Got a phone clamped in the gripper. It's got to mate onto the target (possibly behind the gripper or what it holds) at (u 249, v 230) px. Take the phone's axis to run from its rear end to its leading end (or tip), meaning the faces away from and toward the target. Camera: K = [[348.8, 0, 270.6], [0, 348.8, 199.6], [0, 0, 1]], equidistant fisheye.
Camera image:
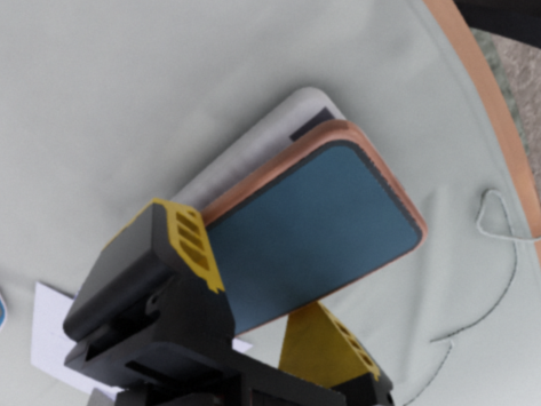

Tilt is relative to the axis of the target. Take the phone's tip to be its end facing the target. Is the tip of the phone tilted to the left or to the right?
The tip is tilted to the right.

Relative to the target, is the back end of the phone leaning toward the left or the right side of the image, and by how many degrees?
Toward the left side, 2 degrees

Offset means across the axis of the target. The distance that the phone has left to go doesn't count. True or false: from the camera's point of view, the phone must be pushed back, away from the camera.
False

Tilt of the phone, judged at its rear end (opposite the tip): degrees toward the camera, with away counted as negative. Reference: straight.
-6°
